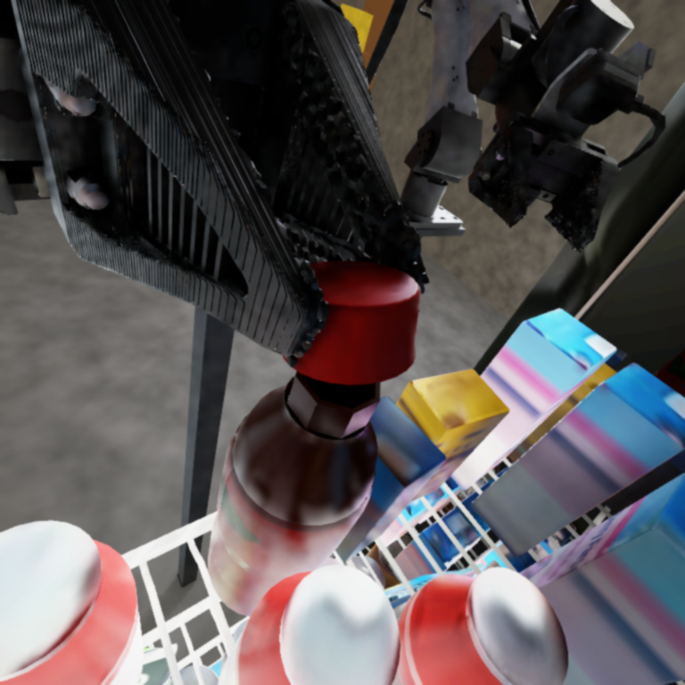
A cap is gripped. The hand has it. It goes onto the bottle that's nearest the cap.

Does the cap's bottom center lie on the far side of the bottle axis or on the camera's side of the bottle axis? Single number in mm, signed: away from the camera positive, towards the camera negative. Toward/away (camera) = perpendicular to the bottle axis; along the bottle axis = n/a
-6.7

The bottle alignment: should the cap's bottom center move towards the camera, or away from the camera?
Away

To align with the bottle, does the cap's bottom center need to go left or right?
Right

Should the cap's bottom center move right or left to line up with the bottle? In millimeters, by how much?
Right, 1.4 mm

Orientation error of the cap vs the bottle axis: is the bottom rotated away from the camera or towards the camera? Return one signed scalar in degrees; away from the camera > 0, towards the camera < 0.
-7

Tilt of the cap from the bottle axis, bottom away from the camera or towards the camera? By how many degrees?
Towards, 7 deg

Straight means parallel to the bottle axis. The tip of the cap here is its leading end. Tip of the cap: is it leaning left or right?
Right.

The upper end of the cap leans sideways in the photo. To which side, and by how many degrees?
Left, 17°
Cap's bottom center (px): [348, 345]
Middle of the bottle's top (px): [341, 376]
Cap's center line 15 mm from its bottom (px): [351, 284]
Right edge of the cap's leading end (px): [416, 355]
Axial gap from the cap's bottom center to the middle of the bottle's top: 15.9 mm
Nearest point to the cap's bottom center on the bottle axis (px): [360, 332]
